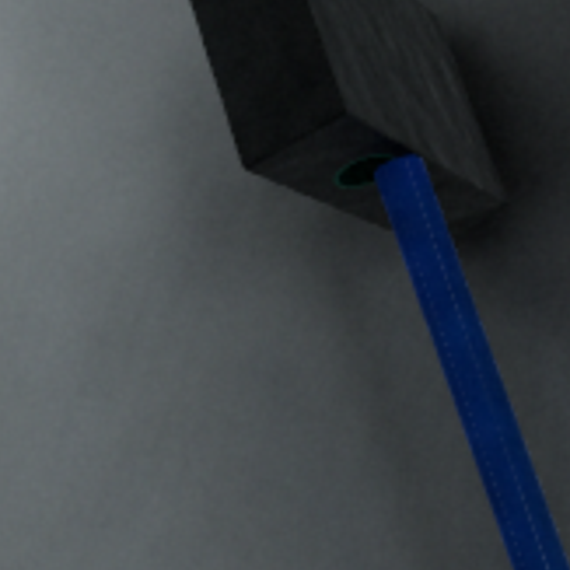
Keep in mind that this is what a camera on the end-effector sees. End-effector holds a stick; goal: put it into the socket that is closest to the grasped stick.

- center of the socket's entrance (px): [366, 171]
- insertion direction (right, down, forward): [-0.35, -0.90, 0.26]
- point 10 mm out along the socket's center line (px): [385, 227]
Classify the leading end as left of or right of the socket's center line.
right
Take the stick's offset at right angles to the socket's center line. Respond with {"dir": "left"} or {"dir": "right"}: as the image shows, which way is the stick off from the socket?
{"dir": "right"}
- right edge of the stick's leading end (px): [422, 159]
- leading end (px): [398, 167]
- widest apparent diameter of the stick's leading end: 52 px
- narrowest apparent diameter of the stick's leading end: 18 px
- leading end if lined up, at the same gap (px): [367, 176]
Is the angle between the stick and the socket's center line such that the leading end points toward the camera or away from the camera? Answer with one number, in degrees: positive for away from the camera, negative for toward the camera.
-4
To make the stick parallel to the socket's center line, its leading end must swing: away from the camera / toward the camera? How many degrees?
away, 4°
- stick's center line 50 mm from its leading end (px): [508, 467]
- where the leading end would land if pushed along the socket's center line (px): [396, 162]
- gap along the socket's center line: 1 mm
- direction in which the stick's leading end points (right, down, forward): [-0.35, -0.92, 0.19]
